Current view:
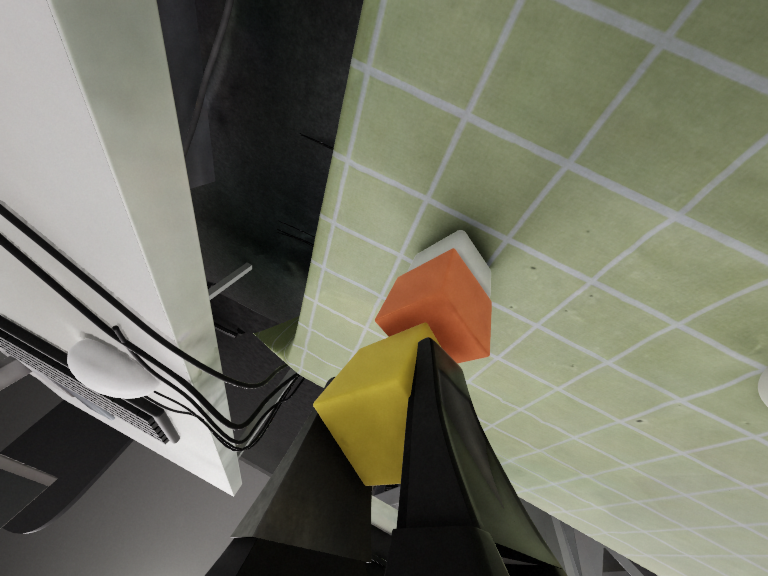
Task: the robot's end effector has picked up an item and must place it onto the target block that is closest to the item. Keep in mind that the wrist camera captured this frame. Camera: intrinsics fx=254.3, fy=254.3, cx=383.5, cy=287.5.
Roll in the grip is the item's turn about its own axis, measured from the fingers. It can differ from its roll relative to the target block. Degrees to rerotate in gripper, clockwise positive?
-3°
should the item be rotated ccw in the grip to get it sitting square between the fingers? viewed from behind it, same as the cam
yes
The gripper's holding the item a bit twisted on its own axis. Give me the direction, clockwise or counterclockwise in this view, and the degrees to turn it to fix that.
Counterclockwise, 3°
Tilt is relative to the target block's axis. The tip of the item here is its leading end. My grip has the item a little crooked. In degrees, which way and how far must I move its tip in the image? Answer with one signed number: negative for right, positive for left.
4°
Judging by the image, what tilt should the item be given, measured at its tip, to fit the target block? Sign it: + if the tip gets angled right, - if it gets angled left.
-4°
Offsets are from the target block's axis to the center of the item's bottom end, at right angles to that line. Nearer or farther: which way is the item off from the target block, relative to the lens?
Farther
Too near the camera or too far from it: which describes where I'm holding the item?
Too far from it.
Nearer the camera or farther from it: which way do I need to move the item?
Nearer the camera.
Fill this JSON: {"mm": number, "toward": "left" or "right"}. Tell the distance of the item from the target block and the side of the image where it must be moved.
{"mm": 3.4, "toward": "right"}
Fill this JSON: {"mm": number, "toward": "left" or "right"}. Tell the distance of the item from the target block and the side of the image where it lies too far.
{"mm": 3.4, "toward": "left"}
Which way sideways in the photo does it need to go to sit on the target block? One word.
right
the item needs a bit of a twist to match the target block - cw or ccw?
ccw
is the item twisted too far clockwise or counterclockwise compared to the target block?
clockwise
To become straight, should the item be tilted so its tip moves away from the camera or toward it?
It should be tilted so its tip moves toward the camera.
